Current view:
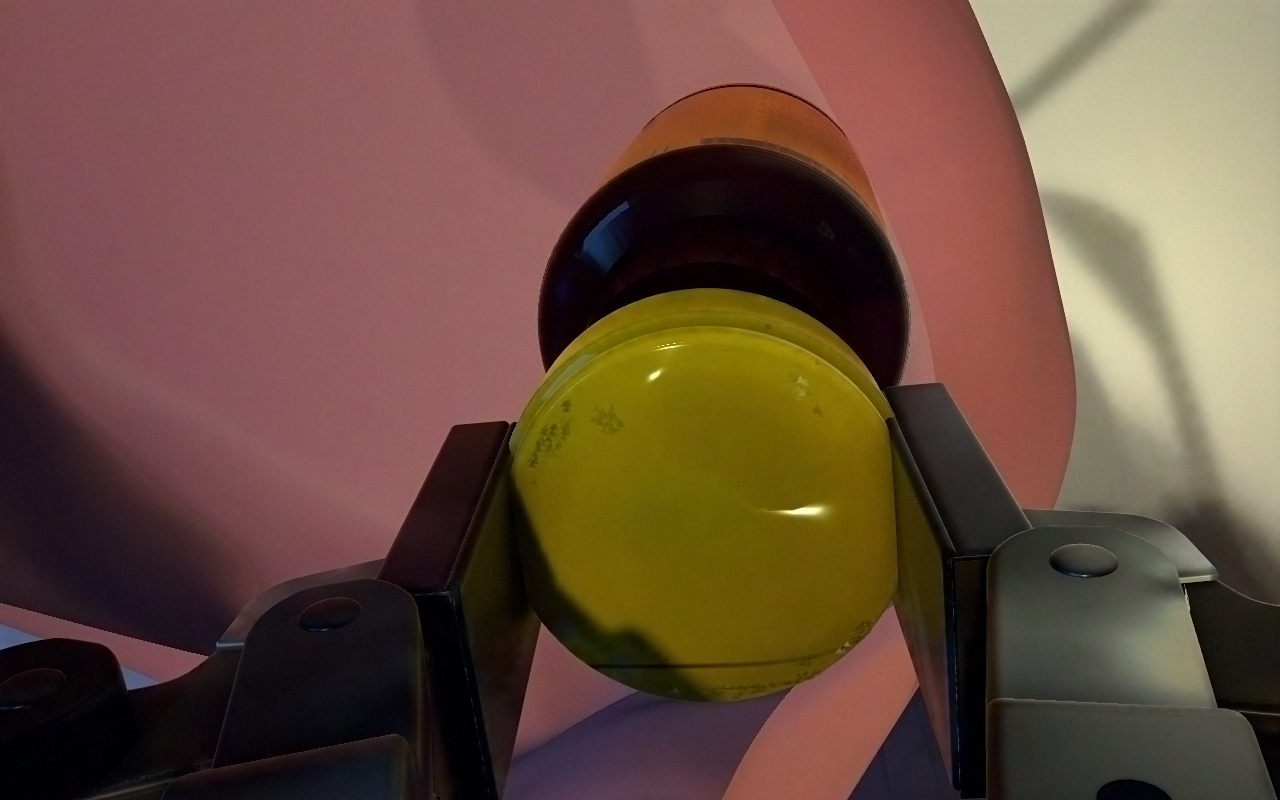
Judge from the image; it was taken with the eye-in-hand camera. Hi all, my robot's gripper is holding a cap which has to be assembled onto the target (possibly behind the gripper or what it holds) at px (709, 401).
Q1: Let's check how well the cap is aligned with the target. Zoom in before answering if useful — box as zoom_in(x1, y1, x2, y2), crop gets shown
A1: zoom_in(400, 140, 1060, 800)
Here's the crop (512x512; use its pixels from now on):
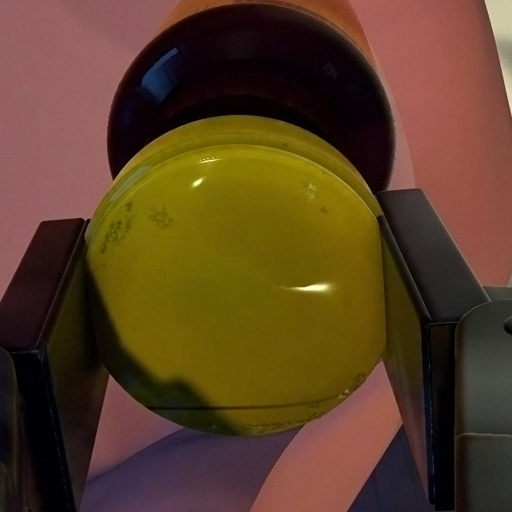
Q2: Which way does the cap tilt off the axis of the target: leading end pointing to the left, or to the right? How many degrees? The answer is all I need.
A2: 3° left
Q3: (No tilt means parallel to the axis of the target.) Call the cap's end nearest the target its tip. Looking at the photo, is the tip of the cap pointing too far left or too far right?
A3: It's pointing too far left.
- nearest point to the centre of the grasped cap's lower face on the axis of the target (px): x=236, y=222
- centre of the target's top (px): x=240, y=202
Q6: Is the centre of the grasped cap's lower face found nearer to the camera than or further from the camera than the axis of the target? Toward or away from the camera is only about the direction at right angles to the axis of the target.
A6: further
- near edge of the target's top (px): x=256, y=94
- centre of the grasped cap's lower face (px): x=238, y=257
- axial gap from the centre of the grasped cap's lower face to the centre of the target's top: 7.6 mm
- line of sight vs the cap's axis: 23°
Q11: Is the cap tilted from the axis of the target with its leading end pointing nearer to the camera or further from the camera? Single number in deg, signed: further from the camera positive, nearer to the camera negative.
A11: 1
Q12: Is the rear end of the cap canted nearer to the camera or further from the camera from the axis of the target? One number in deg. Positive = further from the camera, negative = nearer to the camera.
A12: -1
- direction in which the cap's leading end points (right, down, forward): [0.06, -0.33, 0.94]
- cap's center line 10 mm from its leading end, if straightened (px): x=233, y=288
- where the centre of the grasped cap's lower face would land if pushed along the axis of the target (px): x=241, y=235
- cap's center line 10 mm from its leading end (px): x=237, y=287
